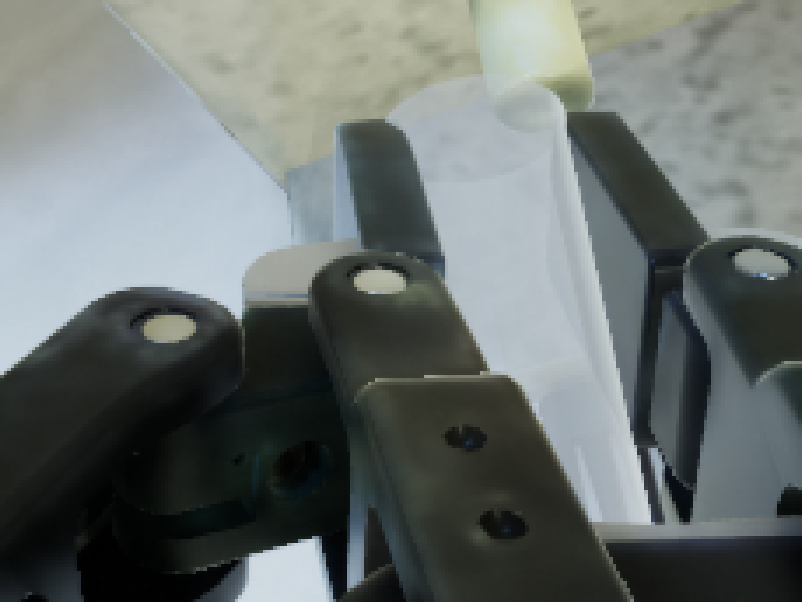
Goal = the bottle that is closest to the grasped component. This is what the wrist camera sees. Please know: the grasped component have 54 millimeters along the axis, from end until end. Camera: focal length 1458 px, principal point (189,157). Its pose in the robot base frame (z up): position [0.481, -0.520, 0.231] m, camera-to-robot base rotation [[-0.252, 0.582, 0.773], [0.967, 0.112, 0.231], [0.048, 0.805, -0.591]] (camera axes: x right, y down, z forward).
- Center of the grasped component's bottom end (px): (471,130)
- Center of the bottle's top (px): (545,106)
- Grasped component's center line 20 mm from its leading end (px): (498,281)
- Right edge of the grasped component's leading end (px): (565,111)
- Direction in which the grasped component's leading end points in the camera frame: [-0.03, -0.82, 0.58]
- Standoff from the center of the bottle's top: 4 mm
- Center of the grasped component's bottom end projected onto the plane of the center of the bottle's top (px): (465,101)
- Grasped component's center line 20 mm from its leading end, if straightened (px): (501,279)
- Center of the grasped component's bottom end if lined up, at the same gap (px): (552,135)
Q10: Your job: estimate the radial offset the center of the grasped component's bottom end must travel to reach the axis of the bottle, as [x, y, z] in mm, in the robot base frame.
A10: [-0.9, 9.8, 0.0]
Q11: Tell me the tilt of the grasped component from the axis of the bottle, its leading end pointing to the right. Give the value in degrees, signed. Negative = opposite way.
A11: 1
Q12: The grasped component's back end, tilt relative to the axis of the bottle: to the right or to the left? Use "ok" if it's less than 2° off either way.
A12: ok
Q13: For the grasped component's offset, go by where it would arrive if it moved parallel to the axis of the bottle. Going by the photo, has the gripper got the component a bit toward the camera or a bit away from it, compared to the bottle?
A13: A bit toward the camera, 4 mm.
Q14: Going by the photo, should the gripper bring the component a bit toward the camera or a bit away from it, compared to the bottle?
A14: A bit away from the camera, 4 mm.
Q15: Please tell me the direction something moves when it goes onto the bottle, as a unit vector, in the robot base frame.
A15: [0.00, 0.00, -1.00]
